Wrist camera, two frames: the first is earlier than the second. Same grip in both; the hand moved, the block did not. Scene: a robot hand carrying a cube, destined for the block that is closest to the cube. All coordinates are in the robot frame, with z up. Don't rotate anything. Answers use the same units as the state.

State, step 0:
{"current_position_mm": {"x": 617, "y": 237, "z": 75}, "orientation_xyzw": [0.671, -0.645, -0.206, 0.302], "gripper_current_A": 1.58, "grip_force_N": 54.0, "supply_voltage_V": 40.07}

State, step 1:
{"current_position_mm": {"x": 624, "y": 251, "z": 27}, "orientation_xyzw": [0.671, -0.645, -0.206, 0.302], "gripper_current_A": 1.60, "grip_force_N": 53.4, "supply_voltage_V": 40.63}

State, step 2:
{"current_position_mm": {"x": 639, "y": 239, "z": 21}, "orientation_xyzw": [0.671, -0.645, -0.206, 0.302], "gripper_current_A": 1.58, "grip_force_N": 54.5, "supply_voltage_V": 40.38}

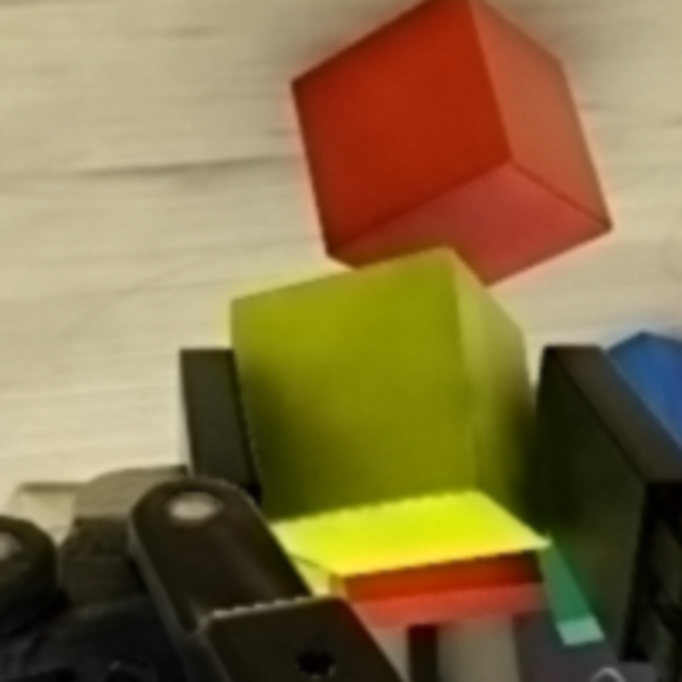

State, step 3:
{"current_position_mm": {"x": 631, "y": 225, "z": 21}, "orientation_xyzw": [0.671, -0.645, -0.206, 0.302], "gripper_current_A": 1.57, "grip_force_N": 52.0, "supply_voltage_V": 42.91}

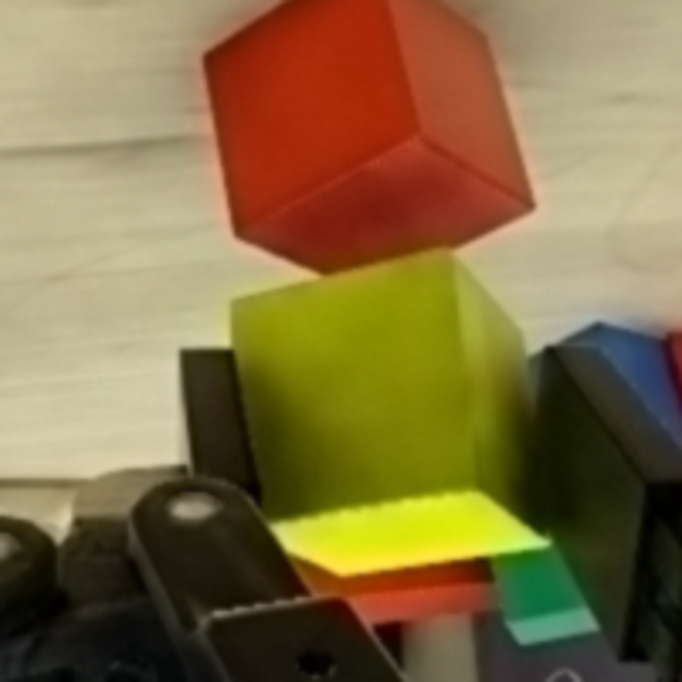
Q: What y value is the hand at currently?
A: 225 mm
